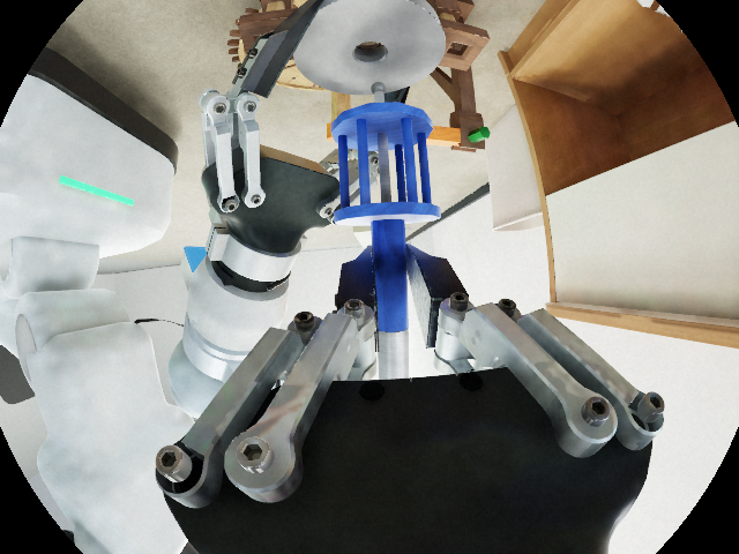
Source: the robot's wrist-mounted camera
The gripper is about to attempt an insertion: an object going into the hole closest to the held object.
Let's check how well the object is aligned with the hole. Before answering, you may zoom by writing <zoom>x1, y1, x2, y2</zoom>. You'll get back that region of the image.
<zoom>320, 0, 440, 120</zoom>
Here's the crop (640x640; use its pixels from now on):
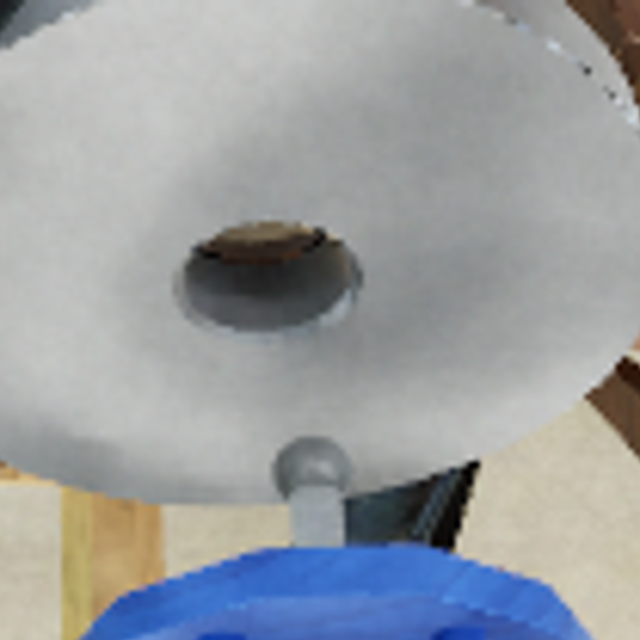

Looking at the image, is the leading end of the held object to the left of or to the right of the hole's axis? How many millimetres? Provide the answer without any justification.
2.2 mm right

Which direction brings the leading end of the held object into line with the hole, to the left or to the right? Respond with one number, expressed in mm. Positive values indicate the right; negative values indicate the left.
-2.2

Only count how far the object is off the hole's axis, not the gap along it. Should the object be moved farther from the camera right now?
No

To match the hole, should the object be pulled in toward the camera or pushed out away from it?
Pulled in

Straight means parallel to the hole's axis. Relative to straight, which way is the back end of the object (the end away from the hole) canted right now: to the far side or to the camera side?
Far side

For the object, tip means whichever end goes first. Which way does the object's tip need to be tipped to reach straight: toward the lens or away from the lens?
Away from the lens, by 5.8°.
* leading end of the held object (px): (310, 441)
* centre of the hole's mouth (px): (267, 284)
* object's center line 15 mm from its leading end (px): (320, 563)
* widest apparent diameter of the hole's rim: 178 px
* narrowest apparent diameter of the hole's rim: 114 px
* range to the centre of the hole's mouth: 16.0 cm
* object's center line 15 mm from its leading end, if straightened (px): (324, 554)
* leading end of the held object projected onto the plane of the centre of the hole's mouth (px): (297, 341)
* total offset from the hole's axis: 9.6 mm
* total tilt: 6.1 deg
